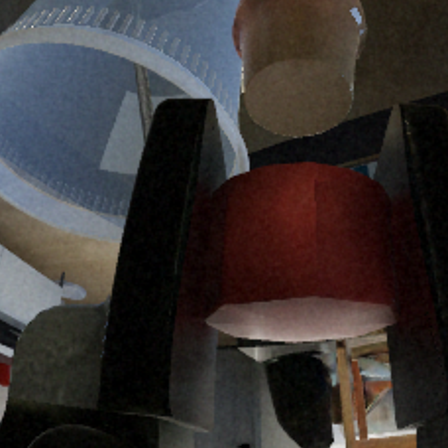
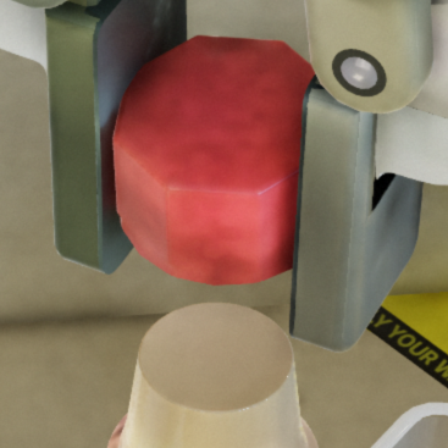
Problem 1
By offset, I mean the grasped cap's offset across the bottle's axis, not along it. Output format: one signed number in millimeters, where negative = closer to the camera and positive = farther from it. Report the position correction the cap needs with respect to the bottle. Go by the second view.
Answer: -2
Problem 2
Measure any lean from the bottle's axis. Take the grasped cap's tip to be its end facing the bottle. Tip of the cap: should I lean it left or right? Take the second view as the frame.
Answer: Left.
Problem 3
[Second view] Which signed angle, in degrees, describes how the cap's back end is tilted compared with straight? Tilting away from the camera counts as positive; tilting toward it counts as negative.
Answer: -5°
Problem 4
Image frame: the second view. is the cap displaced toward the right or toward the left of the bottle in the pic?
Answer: toward the right
